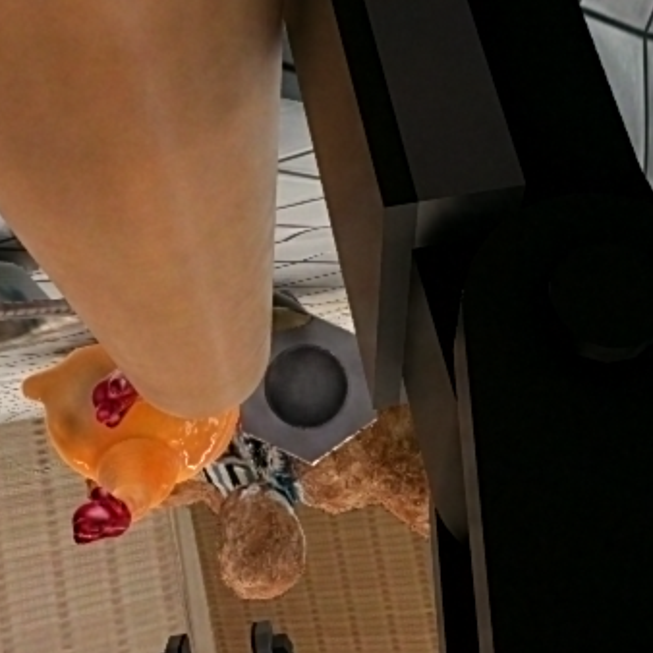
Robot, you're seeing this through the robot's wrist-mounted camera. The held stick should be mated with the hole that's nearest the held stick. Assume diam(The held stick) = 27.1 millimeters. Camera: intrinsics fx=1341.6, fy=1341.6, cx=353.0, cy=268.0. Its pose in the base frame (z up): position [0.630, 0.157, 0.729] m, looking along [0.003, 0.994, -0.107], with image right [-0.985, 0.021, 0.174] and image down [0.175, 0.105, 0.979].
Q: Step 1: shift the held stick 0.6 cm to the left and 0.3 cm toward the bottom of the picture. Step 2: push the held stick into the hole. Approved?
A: No. That move goes the wrong way. Swing the held stick's rear end 5° to the left and 6° toward the bottom of the picture, pivoting on its leading end. Move the held stick 0.6 cm to the right and 0.3 cm toward the bottom of the picture. Then push it straight in.

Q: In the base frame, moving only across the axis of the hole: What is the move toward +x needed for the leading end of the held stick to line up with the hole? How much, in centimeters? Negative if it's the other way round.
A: -0.6

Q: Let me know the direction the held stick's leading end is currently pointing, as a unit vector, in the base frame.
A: [0.10, 0.99, 0.09]

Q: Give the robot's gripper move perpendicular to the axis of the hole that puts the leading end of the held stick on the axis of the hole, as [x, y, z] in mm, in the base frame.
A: [-5.8, 0.0, 4.0]

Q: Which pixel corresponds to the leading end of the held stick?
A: (196, 346)

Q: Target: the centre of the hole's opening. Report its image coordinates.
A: (305, 385)

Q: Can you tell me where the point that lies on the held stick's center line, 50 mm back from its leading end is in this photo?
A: (180, 295)

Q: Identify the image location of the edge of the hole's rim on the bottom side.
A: (305, 428)

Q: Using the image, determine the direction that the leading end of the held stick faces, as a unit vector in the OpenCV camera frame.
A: [-0.07, 0.21, 0.98]

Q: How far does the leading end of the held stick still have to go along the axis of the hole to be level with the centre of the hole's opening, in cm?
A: Can't tell exactly from nearly end-on: about 20.7 to 25.7 cm. A look from the side would help.

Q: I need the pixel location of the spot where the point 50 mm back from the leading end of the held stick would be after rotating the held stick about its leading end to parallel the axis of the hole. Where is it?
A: (149, 329)

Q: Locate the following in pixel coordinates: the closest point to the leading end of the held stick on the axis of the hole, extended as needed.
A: (231, 362)

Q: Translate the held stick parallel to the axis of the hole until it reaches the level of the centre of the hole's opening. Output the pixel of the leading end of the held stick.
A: (287, 377)

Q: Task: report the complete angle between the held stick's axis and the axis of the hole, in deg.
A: 8°
